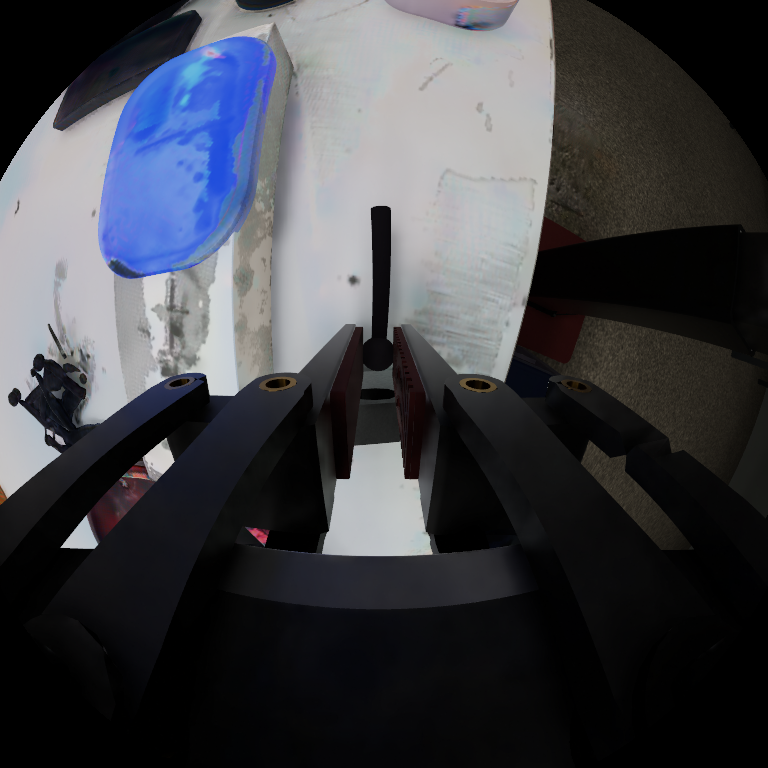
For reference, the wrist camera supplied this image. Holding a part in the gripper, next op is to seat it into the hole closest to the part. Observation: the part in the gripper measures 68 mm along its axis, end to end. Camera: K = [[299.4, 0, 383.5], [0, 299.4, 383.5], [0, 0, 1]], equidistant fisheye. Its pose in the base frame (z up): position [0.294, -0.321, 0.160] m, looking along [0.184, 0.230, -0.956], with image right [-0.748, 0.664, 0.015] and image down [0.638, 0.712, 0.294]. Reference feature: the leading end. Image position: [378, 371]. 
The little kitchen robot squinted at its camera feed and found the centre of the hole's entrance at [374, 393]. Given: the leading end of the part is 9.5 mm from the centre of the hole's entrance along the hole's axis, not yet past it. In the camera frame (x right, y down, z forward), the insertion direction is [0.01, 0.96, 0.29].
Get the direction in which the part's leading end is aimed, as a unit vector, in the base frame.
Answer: [0.67, 0.74, -0.01]
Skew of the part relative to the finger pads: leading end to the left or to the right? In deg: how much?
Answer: 0°
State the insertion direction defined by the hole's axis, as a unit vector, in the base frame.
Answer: [0.66, 0.75, 0.00]
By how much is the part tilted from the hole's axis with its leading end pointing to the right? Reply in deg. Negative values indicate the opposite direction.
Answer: -1
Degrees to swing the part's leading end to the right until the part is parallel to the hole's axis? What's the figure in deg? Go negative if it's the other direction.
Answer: 1
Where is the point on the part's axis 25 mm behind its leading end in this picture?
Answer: [378, 311]
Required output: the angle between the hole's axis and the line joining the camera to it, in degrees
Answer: 71
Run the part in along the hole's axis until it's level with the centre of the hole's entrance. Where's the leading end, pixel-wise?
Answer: [378, 392]
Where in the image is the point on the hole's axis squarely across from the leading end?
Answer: [374, 372]
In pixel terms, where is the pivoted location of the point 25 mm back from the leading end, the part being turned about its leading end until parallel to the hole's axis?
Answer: [377, 311]
